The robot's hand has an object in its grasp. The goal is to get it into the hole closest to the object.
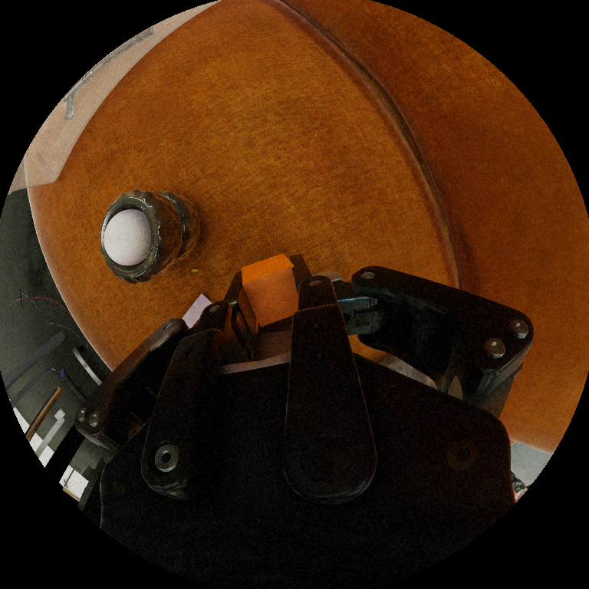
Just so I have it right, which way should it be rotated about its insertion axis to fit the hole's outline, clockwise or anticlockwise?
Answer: Clockwise
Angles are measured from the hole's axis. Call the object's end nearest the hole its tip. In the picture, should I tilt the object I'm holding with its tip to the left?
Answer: Yes
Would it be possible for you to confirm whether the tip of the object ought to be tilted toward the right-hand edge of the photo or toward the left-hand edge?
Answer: It ought to be tilted toward the left-hand edge.
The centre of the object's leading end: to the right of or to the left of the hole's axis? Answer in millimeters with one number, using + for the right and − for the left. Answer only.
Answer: 0.3
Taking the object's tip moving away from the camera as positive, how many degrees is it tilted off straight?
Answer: -10°
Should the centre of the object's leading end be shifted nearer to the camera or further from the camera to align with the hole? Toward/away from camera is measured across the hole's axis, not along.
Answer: Further
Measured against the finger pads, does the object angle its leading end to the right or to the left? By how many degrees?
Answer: Right, 1°
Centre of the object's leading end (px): x=279, y=307
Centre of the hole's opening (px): x=279, y=313
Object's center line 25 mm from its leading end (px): x=265, y=267
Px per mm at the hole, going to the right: 1.7
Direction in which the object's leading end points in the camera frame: [0.25, 0.85, 0.47]
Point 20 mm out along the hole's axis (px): x=276, y=284
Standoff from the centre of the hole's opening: 5.8 mm
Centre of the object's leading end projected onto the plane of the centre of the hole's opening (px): x=279, y=315
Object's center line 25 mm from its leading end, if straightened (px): x=275, y=268
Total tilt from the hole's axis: 16°
